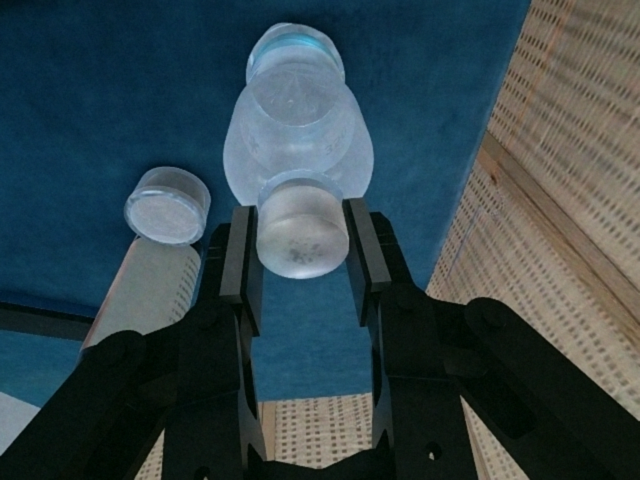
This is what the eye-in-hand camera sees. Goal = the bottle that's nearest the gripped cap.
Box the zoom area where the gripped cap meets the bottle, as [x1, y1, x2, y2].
[210, 110, 400, 300]
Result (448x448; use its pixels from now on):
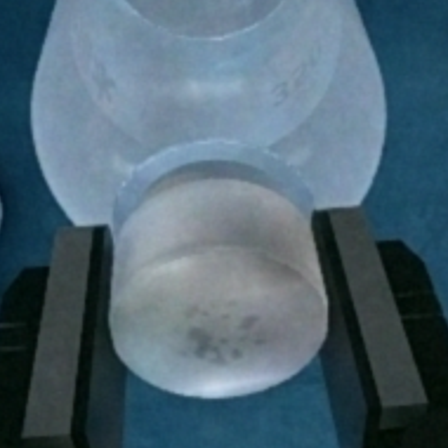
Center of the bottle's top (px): (215, 229)
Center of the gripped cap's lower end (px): (215, 259)
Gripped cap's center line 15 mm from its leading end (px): (220, 334)
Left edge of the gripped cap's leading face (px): (114, 265)
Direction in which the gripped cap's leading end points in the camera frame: [-0.09, -0.72, 0.69]
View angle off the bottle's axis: 40°
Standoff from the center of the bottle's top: 4.6 mm
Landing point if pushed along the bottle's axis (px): (214, 240)
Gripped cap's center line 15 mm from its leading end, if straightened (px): (218, 333)
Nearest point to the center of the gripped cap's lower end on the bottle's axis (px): (216, 249)
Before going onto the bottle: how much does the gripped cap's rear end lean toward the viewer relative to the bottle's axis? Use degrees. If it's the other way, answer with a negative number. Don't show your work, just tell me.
-1
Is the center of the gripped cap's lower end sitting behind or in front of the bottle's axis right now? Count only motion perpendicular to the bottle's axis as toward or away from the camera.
Behind
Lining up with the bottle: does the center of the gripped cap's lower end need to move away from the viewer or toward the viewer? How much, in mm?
Toward, 2.0 mm
